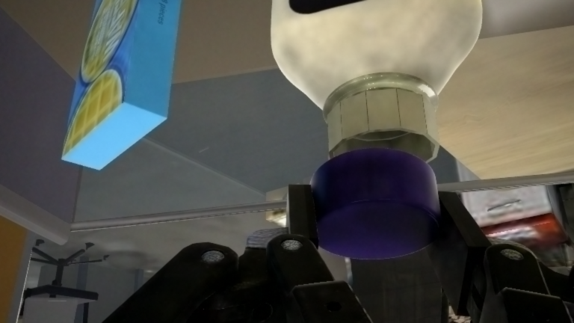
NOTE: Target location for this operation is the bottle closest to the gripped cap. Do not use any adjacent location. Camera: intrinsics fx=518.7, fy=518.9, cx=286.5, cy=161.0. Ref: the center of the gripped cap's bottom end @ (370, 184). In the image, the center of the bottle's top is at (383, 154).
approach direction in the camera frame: [-0.01, -0.90, 0.43]
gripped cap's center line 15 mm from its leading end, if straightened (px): (374, 228)
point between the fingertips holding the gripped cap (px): (367, 213)
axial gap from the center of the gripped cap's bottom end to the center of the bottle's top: 10.3 mm
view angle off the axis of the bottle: 64 degrees

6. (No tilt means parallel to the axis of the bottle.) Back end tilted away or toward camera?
toward

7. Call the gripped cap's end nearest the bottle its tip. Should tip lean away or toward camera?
toward
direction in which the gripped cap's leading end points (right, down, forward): [0.02, -0.83, 0.56]
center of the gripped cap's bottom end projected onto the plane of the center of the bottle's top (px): (368, 155)
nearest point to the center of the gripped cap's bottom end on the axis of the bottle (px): (386, 183)
